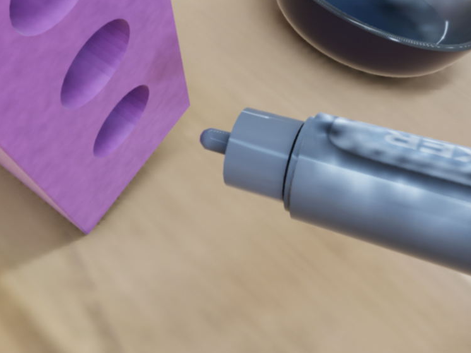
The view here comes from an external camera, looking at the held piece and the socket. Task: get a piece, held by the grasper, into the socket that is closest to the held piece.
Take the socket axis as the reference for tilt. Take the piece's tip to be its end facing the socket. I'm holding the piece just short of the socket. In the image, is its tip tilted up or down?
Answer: Down

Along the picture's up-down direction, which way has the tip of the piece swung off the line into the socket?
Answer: Downward

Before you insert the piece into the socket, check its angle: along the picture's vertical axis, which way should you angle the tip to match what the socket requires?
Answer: Up

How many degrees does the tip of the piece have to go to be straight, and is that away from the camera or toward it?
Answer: 6°, toward the camera

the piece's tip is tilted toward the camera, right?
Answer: no

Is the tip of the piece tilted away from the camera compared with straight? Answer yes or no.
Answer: yes
